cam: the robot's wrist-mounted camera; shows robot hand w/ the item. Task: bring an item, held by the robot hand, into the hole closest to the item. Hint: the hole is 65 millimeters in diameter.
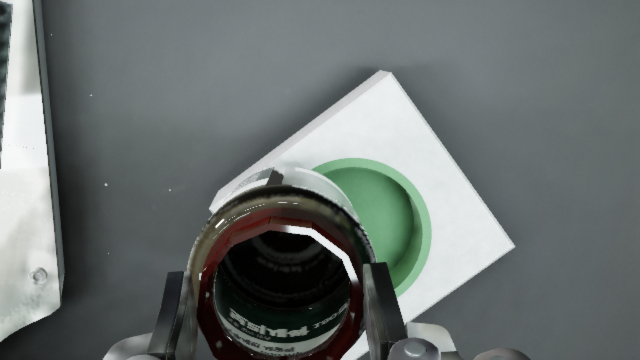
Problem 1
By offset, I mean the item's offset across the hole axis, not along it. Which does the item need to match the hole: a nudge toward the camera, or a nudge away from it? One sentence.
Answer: It needs a nudge away from the camera.

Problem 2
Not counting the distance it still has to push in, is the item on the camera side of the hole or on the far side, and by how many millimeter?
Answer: On the camera side, 6.7 mm.

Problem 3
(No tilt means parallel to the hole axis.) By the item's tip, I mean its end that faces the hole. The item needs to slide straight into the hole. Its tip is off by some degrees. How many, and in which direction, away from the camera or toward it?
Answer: 5 degrees, away from the camera.

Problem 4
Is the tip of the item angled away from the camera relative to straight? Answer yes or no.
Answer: yes

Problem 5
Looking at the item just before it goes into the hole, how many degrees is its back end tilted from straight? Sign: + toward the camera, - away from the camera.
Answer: +5°

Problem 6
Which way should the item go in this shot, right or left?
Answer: It should go right.
